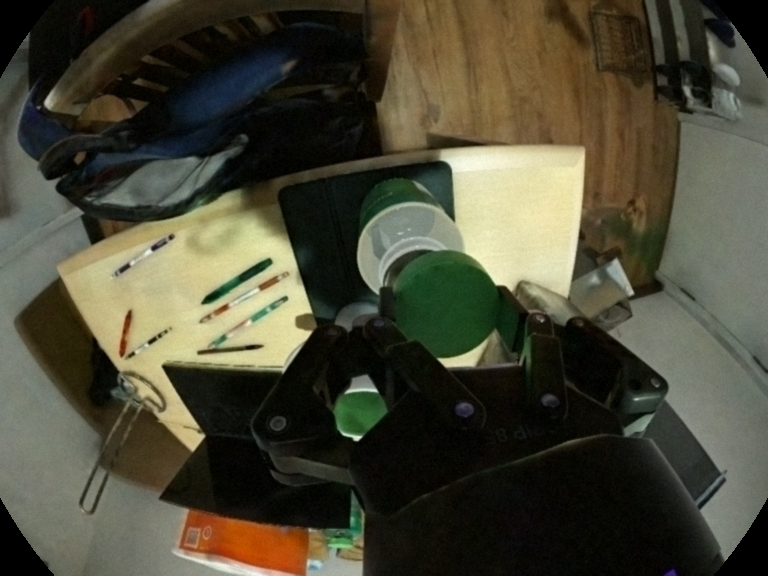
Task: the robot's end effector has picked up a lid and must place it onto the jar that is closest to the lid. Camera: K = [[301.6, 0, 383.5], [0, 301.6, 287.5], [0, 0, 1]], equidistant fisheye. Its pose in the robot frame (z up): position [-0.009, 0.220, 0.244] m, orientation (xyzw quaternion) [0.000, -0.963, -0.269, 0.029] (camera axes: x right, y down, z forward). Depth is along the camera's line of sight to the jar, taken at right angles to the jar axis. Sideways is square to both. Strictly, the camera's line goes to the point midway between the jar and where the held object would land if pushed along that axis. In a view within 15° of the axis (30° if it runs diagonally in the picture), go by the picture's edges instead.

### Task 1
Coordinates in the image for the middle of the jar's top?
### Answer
[421, 285]
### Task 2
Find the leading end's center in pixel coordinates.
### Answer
[442, 299]
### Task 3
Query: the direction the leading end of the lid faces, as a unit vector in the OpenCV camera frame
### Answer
[0.00, -0.42, 0.91]
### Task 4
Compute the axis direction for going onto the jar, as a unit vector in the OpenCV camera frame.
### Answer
[-0.06, -0.52, 0.85]
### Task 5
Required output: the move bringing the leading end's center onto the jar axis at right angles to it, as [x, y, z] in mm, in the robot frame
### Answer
[9.7, 1.4, 0.0]
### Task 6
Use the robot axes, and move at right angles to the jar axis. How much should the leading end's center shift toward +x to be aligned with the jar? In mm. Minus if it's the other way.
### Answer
9.7
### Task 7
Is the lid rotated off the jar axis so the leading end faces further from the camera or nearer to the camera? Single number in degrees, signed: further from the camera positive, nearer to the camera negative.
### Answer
7
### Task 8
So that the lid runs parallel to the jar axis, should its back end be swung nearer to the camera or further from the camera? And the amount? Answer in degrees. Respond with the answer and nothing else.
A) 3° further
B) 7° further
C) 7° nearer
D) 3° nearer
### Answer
B
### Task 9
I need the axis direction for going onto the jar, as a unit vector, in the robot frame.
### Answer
[0.00, 0.00, -1.00]
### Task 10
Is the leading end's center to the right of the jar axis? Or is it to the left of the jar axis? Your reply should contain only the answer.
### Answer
Right
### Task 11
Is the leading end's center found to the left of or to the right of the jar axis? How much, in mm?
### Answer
9.5 mm right
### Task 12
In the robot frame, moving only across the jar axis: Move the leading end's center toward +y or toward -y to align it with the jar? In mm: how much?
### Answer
1.4 mm +y
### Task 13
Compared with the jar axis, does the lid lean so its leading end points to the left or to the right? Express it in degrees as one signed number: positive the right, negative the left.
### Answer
1
